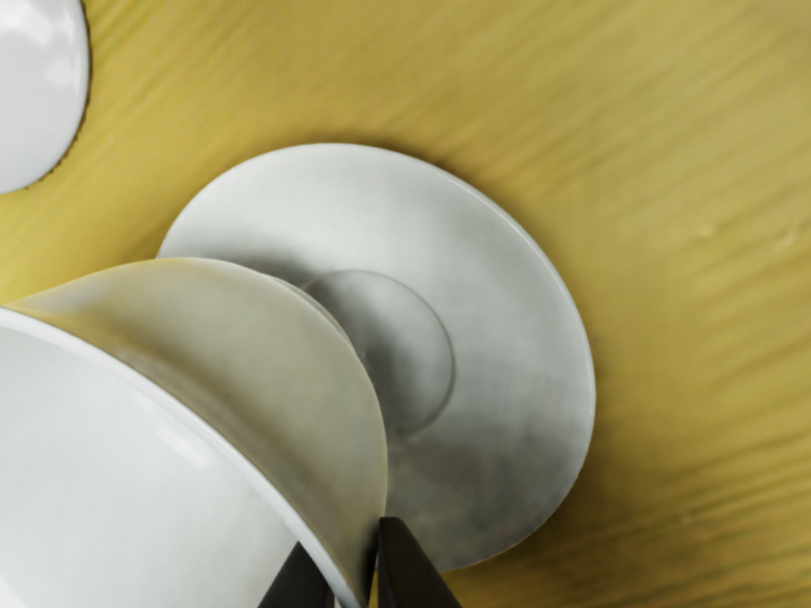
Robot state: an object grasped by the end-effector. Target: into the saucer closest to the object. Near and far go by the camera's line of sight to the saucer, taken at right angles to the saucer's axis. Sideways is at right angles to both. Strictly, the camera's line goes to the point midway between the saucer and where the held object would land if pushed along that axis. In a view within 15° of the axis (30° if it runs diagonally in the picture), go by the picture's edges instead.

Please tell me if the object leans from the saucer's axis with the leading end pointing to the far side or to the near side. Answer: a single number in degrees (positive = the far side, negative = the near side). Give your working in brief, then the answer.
If it were straight, the object would be seen about 37° from end-on
It's seen about 48° from end-on
Its back end leans 48 - 37 = 11° to the far side, so its leading end points to the near side
Answer: -11
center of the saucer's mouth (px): (345, 379)
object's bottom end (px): (272, 356)
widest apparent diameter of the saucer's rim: 443 px
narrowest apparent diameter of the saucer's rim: 366 px
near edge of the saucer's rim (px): (486, 223)
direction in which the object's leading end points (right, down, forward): [0.42, -0.50, 0.76]
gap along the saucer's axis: 10.9 mm
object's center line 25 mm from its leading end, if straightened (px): (204, 425)
